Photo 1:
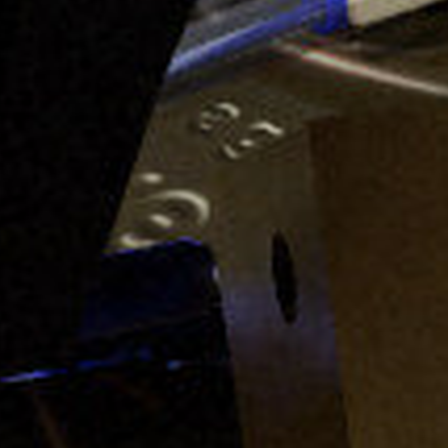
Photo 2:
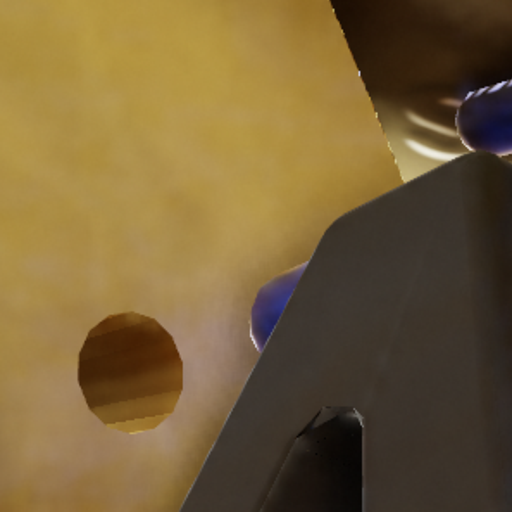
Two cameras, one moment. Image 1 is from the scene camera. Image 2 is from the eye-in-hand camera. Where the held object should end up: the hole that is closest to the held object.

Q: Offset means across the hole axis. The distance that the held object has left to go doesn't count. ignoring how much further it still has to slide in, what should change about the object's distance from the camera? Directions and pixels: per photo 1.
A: make it closer
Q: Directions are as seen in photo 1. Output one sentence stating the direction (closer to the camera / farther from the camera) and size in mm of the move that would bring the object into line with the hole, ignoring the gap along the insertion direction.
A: Move it 9.9 mm closer to the camera.
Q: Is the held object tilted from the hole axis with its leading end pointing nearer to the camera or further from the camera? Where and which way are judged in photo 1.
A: nearer
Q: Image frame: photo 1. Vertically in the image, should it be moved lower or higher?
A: Lower
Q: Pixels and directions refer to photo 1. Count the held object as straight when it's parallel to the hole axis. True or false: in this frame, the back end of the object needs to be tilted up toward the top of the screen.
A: True
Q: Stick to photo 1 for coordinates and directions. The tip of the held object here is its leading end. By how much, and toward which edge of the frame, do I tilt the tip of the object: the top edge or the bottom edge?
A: 4° toward the bottom edge
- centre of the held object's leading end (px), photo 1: (216, 272)
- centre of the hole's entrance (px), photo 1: (283, 277)
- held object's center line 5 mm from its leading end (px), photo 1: (162, 283)
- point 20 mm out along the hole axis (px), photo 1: (49, 309)
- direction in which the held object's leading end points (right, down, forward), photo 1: [0.96, -0.23, 0.16]
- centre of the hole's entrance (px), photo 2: (131, 371)
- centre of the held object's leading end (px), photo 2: (278, 329)
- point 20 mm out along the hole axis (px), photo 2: (293, 333)
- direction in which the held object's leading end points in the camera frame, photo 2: [-0.54, 0.34, 0.77]
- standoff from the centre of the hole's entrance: 3.8 mm
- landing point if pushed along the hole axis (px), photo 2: (249, 336)
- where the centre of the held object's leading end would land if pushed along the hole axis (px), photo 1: (257, 266)
